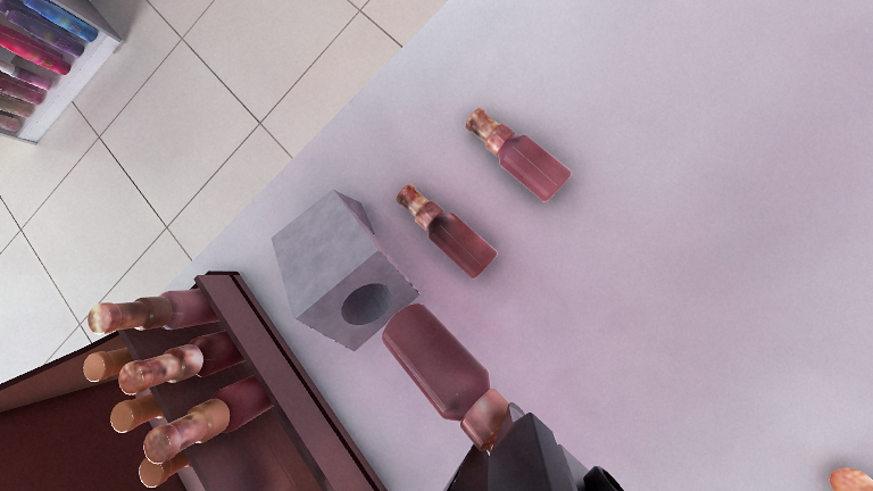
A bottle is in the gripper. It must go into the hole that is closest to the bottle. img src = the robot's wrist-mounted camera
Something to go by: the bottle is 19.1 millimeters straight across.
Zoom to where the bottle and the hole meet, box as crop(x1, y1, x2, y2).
crop(260, 181, 570, 491)
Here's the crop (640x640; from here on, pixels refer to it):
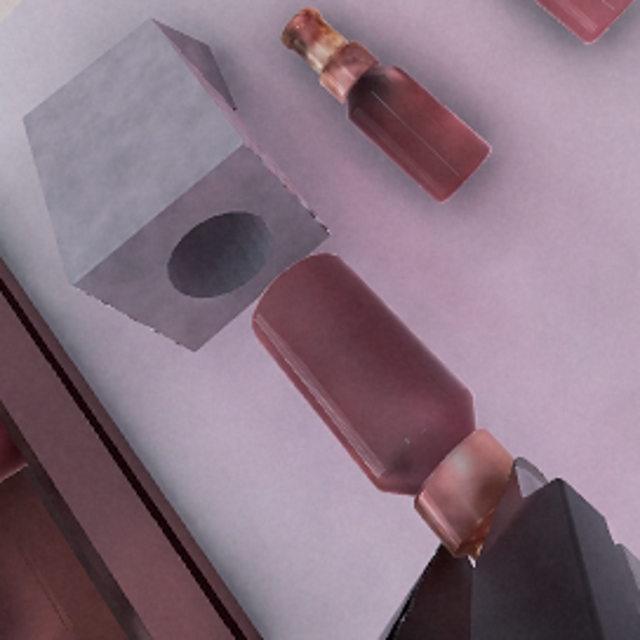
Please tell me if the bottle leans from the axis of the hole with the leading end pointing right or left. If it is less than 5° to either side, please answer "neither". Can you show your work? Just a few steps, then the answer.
Leading end at (293, 290)
30 mm back along its center line: (418, 431)
If it were straight, that would be at (390, 439)
The difference has a component of 29.8 px right
At about 7.31 px/mm, that's 29.8 / 7.31 = 4.1 mm
Its rear end leans asin(4.1 / 30) = 8° that way, so its leading end points left
Final answer: Left
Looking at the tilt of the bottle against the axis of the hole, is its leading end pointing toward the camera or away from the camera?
Toward
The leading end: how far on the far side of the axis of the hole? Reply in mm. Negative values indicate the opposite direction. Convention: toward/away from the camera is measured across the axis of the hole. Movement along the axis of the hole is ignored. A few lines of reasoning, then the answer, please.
Leading end at (293, 290), hole at (222, 256)
Gap along the axis ≈ 16.0 mm
Pushed straight in, it lands at (256, 232)
Its miss has a component of 2.4 px toward the camera
Scale that way ≈ 3.69 px/mm
Offset = 2.4 / 3.69 = 0.7 mm
Final answer: -0.7
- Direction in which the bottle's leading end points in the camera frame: [-0.66, -0.56, 0.51]
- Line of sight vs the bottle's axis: 65°
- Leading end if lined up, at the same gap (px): (257, 317)
